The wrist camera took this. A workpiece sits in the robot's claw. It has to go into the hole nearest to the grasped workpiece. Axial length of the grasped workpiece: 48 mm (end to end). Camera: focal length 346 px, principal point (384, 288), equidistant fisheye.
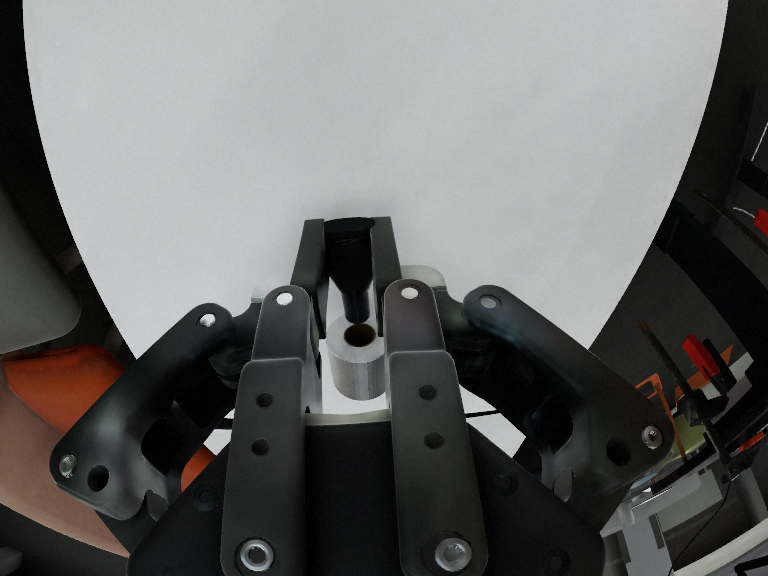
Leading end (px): (357, 314)
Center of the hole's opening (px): (359, 334)
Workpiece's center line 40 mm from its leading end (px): (349, 241)
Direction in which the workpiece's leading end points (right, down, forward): [0.02, 0.68, 0.73]

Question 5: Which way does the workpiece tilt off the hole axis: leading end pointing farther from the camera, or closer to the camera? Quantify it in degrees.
Farther, 6 deg

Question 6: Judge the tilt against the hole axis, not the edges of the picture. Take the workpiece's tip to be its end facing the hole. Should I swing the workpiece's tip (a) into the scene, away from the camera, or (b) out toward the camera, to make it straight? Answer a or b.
b

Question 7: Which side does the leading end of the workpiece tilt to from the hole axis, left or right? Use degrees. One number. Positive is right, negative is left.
2

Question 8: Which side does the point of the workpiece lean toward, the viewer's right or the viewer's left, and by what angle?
The viewer's right, 2°

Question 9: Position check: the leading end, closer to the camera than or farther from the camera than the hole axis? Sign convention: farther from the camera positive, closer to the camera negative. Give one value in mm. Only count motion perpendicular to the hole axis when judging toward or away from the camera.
2.5

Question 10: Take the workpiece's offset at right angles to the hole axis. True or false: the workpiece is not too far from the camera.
False
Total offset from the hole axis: 2.6 mm
